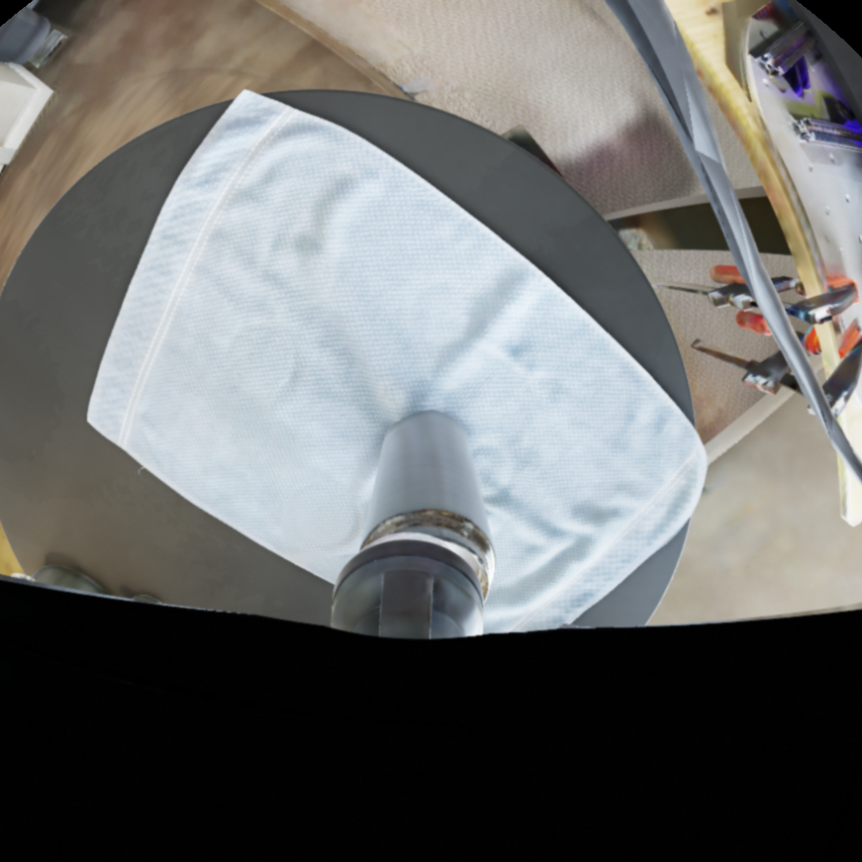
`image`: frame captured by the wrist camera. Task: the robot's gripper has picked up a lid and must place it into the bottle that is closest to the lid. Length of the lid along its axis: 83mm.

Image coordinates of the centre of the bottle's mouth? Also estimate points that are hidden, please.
(426,589)

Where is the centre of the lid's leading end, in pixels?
(408,583)

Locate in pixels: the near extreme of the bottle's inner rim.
(428,539)

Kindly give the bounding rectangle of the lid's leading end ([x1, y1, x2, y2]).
[350, 531, 468, 628]

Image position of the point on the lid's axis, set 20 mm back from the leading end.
(407,605)

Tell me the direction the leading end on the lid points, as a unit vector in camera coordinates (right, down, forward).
[0.02, -0.43, 0.90]

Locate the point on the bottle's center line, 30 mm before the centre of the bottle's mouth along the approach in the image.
(427,625)

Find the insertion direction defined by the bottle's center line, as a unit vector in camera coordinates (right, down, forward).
[0.02, -0.50, 0.86]

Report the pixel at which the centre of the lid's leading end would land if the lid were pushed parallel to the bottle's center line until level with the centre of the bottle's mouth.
(409,578)

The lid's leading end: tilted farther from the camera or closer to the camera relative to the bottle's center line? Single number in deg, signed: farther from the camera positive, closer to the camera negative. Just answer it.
5

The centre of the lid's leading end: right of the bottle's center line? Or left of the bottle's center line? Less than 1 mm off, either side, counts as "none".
left

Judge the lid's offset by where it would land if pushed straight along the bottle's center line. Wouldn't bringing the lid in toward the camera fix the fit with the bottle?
No

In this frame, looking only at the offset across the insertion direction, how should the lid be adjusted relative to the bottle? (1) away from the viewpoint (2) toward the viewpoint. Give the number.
1
